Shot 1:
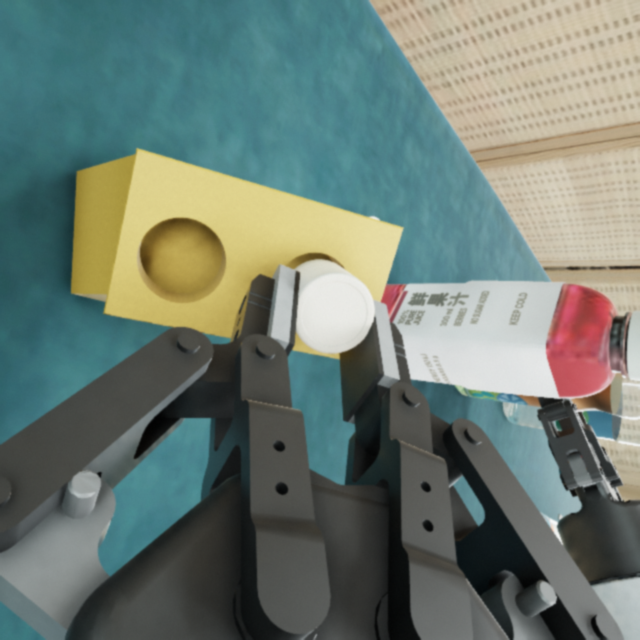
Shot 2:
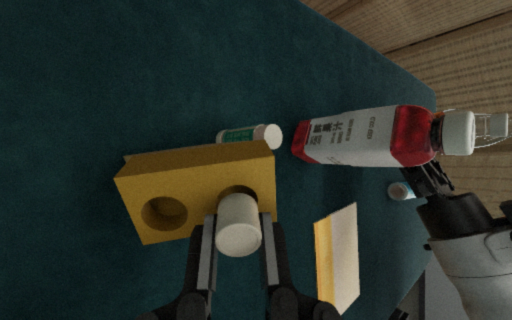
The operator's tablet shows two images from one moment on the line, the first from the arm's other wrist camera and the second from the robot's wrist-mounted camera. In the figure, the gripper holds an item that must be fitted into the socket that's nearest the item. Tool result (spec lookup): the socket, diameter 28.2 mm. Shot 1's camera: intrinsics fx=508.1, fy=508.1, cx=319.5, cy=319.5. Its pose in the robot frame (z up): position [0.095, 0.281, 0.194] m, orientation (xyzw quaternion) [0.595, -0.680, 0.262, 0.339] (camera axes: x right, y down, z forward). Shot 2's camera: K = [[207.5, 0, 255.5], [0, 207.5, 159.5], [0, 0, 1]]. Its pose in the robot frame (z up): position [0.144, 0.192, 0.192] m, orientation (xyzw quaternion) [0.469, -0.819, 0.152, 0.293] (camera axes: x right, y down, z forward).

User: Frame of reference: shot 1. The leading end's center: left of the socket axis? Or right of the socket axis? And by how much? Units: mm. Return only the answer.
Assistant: 0.0 mm
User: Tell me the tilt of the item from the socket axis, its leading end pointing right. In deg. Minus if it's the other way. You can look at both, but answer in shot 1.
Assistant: +4
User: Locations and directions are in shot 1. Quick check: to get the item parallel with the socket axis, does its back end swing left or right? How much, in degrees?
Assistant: 4 degrees right
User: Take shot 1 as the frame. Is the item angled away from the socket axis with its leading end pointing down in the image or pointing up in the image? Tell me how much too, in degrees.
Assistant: 0 degrees
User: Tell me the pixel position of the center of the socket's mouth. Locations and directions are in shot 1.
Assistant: (313, 292)
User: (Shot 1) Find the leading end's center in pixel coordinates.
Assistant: (318, 295)
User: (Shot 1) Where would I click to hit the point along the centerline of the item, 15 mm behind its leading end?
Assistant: (327, 305)
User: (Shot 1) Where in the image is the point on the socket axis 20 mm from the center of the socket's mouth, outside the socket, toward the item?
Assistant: (329, 305)
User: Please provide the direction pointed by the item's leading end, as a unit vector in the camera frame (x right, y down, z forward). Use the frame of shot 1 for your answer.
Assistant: [-0.20, -0.27, 0.94]
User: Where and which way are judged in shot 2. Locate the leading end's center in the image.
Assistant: (237, 208)
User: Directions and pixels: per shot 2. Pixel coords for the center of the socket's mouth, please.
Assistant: (237, 202)
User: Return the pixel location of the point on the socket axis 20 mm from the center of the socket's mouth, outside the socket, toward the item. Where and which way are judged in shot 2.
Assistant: (239, 224)
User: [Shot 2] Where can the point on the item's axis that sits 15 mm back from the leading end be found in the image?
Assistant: (238, 226)
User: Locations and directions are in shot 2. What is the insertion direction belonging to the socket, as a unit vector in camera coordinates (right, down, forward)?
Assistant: [-0.16, -0.43, 0.89]
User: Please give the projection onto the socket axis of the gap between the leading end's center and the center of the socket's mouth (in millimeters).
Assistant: 6.2
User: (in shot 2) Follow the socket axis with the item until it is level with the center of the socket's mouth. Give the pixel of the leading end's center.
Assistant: (236, 202)
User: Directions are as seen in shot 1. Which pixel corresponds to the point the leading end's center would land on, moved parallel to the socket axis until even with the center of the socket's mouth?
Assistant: (313, 291)
